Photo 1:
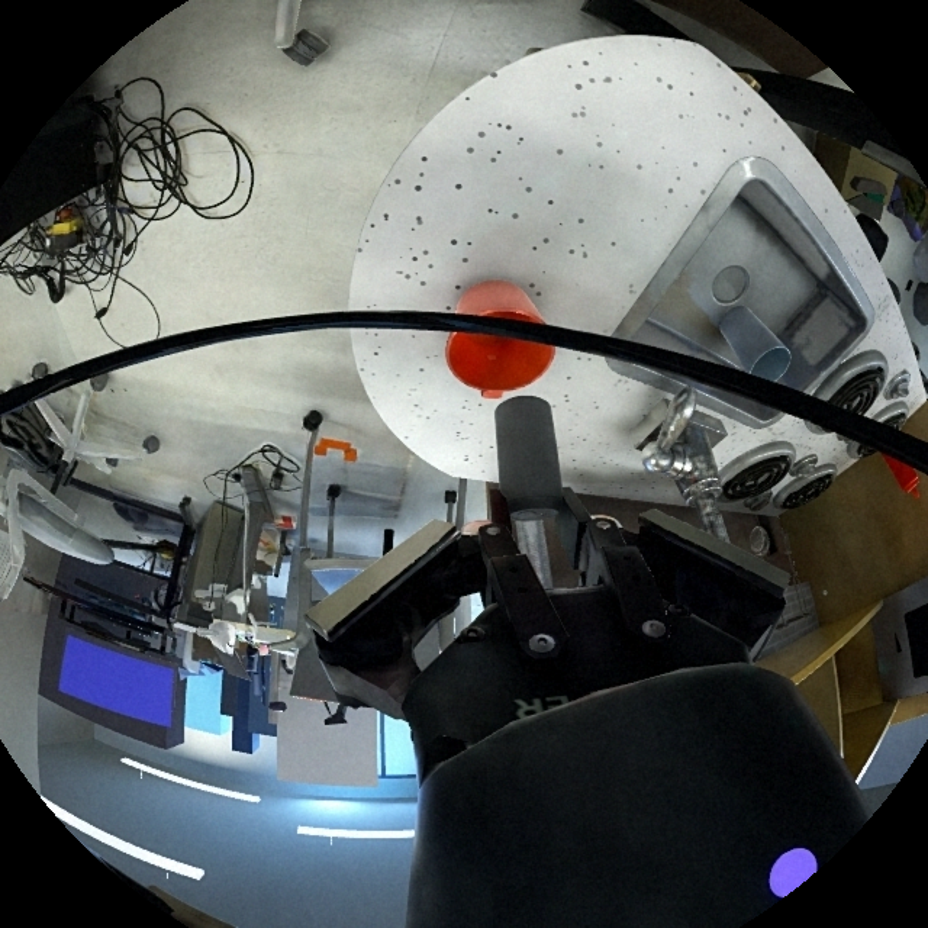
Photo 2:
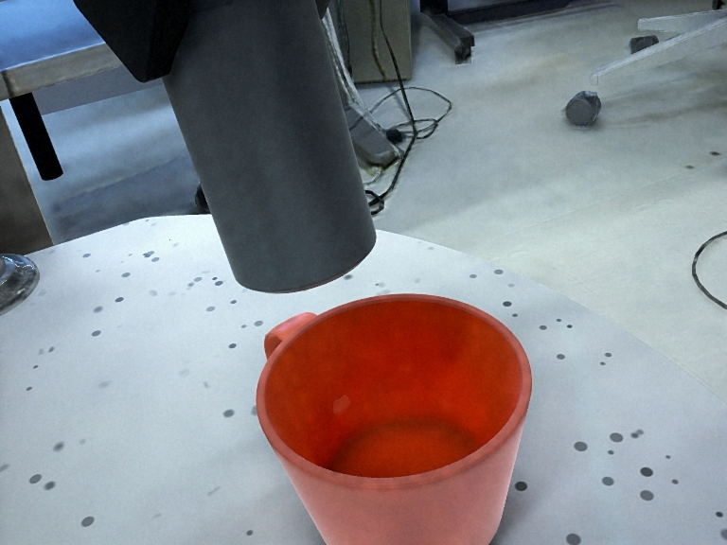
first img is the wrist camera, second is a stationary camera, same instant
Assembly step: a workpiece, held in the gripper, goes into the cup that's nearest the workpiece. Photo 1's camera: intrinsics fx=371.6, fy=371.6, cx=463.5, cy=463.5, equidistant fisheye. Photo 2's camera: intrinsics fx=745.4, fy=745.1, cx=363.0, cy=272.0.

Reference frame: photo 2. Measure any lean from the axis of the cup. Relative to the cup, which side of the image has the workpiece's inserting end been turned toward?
Right
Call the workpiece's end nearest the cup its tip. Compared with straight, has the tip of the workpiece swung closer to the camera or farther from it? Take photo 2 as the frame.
closer
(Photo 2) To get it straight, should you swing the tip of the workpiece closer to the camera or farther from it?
farther
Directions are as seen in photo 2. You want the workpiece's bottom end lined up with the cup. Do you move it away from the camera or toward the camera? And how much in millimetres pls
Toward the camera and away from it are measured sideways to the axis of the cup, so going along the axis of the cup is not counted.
Toward, 3.3 mm
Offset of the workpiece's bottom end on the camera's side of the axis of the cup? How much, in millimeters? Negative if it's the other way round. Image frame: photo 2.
-3.3
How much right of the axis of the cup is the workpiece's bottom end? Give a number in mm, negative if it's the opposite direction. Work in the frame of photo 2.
-12.6
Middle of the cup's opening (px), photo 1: (501, 354)
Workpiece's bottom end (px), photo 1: (522, 408)
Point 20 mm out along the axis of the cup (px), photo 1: (505, 381)
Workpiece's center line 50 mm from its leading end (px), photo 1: (532, 508)
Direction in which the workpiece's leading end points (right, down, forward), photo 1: [-0.03, -0.92, 0.38]
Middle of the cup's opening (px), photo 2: (391, 374)
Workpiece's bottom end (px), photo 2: (307, 262)
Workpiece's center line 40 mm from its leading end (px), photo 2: (242, 52)
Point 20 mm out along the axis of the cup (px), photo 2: (380, 298)
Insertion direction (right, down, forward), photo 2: [0.12, 0.82, 0.56]
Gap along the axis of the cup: 28.9 mm
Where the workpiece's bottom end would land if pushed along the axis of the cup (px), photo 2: (330, 374)
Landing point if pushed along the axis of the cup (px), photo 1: (515, 368)
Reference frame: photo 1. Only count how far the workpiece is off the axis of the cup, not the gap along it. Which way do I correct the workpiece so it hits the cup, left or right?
left
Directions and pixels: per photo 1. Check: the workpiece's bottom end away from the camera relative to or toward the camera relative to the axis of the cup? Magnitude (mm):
Away, 11.6 mm
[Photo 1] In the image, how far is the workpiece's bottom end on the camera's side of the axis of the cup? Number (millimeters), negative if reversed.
-11.6
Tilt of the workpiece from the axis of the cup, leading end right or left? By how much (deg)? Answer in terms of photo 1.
Right, 2.6°
